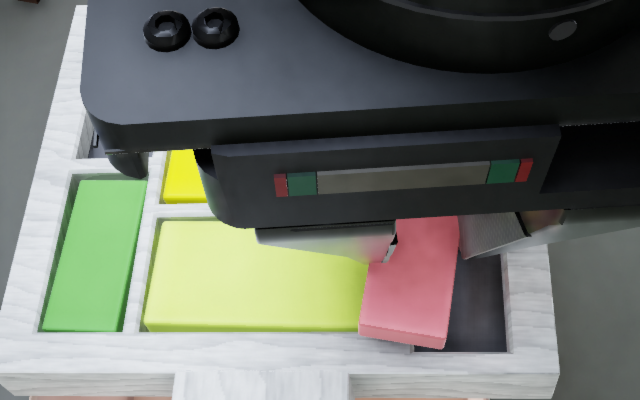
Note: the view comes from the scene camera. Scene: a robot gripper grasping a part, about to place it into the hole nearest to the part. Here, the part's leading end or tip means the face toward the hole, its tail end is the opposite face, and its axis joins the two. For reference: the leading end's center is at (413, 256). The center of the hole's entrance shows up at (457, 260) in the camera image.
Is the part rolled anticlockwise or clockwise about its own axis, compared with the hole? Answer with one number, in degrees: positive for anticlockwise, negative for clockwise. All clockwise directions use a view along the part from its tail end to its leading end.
-8
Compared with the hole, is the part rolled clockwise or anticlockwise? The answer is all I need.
Clockwise
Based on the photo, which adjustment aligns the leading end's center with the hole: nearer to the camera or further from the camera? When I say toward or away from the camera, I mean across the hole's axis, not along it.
Further
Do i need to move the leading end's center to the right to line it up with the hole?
Yes
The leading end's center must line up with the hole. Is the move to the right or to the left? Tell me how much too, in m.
0.0102 m right
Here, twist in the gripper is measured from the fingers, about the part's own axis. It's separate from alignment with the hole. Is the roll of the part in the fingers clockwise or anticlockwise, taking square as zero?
Clockwise
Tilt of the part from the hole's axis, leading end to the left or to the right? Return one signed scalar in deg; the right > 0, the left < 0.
-5
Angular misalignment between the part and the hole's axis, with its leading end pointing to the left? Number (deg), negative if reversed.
+5
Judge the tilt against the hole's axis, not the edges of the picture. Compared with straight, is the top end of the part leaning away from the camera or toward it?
Toward
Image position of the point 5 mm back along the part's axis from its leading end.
(415, 246)
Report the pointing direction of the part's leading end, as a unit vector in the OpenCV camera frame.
[0.03, 0.48, 0.87]
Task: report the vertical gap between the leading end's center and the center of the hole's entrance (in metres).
0.0053
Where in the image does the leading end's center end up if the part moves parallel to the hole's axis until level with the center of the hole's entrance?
(414, 266)
